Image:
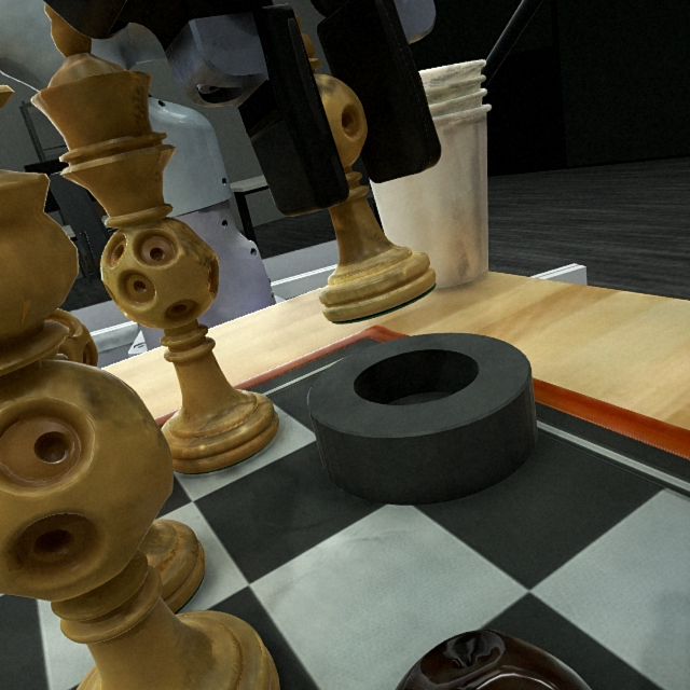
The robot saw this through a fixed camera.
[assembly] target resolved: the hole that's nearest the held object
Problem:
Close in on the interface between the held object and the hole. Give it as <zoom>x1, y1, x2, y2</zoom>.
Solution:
<zoom>210, 130, 520, 440</zoom>
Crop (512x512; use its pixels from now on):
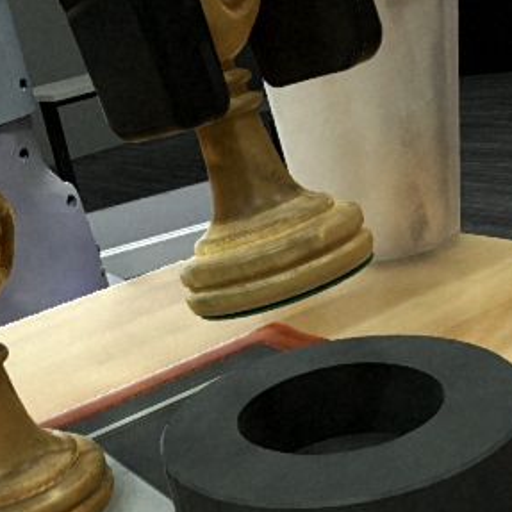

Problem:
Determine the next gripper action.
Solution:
Tilt the held object's tail end 8° right and 5° closer to the camera, pivoting on its lower end. Shift the held object 5.0 mm right and 1.9 mm farther from the camera. Then slide it straight in.

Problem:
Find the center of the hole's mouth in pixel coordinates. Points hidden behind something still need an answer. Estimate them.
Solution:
(338, 405)

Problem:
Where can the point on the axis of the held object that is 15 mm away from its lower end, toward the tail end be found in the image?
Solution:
(249, 188)

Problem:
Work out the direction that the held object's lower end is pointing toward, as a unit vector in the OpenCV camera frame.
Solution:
[0.34, 0.90, 0.26]

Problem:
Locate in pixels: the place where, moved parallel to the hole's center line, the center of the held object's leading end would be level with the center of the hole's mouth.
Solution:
(308, 416)
